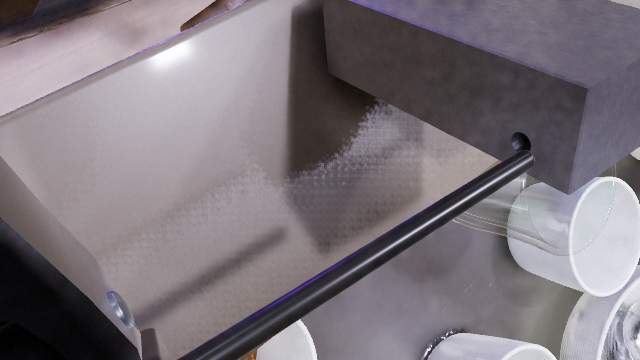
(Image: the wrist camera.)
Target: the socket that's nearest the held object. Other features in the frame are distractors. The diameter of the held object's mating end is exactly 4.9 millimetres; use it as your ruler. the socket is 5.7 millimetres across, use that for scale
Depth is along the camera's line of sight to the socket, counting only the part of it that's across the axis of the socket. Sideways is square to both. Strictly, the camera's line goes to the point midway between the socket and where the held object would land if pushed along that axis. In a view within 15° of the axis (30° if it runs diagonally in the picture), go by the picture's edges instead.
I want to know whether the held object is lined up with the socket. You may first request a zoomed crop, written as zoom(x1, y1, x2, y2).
zoom(410, 60, 640, 290)
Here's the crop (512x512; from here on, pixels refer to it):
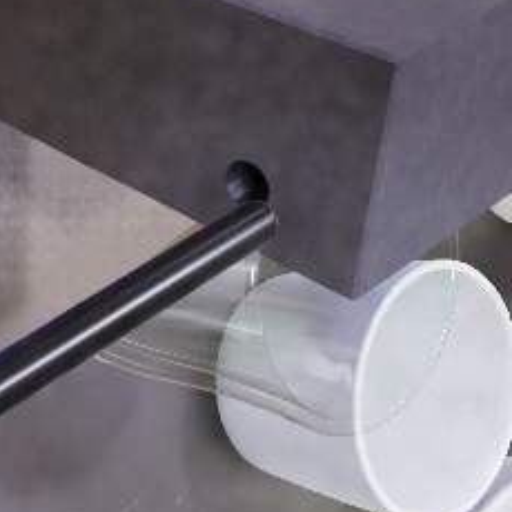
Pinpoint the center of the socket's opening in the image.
(246, 184)
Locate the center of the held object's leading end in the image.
(265, 216)
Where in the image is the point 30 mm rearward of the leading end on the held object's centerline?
(32, 363)
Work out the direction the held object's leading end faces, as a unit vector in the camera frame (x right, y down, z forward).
[0.82, -0.46, 0.32]
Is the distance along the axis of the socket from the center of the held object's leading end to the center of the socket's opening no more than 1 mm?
no
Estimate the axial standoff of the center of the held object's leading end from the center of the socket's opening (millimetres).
8.1 mm
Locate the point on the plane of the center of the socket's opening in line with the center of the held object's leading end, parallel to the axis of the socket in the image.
(316, 185)
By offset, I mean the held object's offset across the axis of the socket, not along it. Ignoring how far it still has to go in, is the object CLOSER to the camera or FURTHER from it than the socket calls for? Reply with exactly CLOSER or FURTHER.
CLOSER
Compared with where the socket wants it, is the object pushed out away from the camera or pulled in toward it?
Pulled in
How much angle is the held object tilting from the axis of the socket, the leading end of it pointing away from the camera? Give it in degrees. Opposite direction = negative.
-8
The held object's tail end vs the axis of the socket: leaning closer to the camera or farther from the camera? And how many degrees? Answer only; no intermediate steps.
farther, 8°
